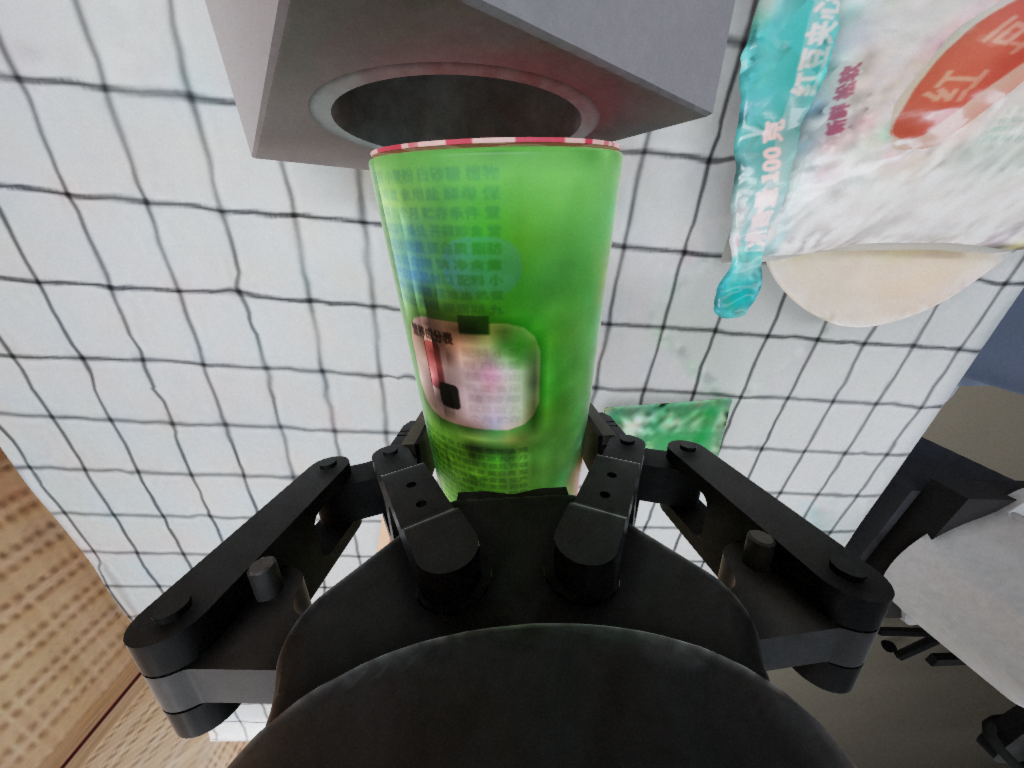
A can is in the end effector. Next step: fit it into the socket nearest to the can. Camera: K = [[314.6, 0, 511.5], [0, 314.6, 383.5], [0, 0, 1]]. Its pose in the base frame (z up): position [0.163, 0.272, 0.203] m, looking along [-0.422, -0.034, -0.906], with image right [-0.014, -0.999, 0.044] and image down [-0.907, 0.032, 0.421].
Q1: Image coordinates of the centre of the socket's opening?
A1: (462, 129)

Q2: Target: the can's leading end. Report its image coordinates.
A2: (497, 152)

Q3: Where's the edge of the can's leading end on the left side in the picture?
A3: (374, 155)

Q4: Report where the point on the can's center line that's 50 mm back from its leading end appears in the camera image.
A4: (504, 323)

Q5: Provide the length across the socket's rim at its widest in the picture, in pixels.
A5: 250 px

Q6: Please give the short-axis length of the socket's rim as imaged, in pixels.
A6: 82 px

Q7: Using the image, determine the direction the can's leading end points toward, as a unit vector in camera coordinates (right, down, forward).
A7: [-0.03, -0.85, -0.53]

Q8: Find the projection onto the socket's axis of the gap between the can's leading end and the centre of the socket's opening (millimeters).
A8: 8 mm

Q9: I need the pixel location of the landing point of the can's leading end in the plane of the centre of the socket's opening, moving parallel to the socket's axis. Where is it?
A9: (496, 118)

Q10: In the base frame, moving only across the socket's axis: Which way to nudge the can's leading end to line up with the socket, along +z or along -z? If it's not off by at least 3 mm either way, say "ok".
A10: -z

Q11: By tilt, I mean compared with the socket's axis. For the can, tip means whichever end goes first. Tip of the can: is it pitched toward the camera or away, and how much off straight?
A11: Toward, 7°

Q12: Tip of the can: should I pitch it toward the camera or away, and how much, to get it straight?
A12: Away, 7°

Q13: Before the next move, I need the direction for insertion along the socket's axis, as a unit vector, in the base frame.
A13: [1.00, 0.00, 0.00]

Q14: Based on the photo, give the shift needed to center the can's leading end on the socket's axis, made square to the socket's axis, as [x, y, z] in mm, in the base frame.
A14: [0.0, 9.8, -9.6]

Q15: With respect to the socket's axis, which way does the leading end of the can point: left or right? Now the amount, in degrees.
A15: left, 1 degree

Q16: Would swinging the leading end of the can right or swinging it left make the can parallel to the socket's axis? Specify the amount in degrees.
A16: right, 1 degree

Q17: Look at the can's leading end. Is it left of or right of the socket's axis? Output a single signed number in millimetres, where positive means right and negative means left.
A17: 9

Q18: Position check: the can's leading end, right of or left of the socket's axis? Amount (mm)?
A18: right, 9 mm

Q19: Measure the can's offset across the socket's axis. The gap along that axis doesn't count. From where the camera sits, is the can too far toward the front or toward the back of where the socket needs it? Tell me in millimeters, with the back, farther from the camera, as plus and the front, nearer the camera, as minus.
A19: -10 mm

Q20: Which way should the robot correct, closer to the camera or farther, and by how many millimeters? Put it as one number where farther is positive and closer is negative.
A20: +10 mm
